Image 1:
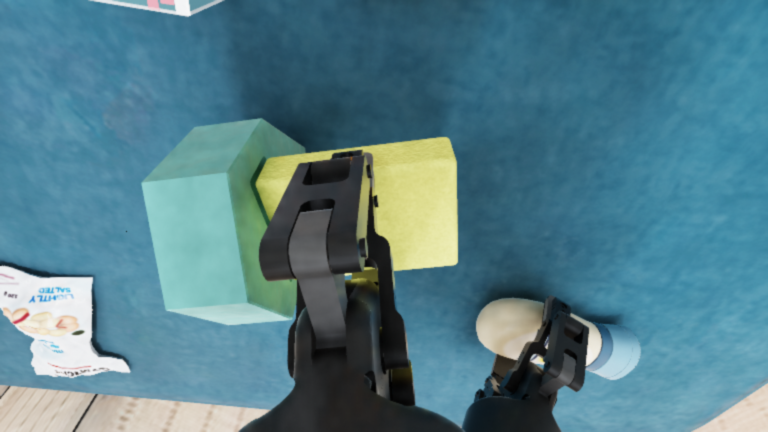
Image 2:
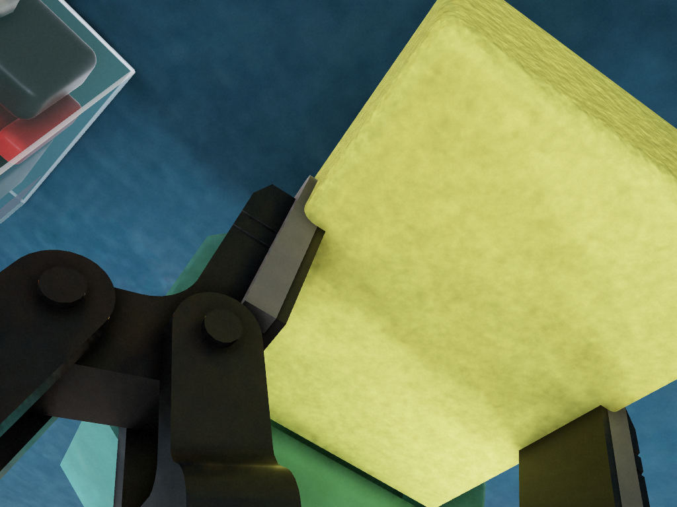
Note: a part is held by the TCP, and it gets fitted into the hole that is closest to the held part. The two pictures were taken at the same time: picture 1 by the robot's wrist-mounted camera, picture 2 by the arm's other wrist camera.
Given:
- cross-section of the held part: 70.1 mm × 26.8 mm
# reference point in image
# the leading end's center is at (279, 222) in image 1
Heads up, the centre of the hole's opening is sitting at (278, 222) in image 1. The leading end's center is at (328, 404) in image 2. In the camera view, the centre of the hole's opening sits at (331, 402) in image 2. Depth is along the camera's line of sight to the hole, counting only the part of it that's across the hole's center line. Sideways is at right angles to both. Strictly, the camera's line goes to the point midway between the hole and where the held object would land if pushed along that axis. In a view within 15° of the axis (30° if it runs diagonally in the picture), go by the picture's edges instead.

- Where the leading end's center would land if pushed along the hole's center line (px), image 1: (276, 222)
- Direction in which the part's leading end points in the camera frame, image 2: [-0.49, 0.59, 0.64]

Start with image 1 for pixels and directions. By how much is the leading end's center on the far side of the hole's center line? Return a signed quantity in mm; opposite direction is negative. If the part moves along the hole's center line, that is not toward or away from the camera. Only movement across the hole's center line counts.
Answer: -2.3

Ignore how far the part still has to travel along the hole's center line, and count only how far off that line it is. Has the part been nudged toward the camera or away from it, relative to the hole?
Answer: Toward it
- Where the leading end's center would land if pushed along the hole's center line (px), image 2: (325, 406)
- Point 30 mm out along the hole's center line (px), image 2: (393, 346)

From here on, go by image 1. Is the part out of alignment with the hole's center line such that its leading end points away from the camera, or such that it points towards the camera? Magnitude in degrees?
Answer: Towards, 1°
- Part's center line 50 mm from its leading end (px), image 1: (367, 213)
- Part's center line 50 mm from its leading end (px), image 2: (446, 297)
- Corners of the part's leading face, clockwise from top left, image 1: (265, 157), (299, 251), (292, 281), (252, 183)
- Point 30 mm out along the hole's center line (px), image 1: (329, 216)
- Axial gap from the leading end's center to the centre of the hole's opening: 1.6 mm
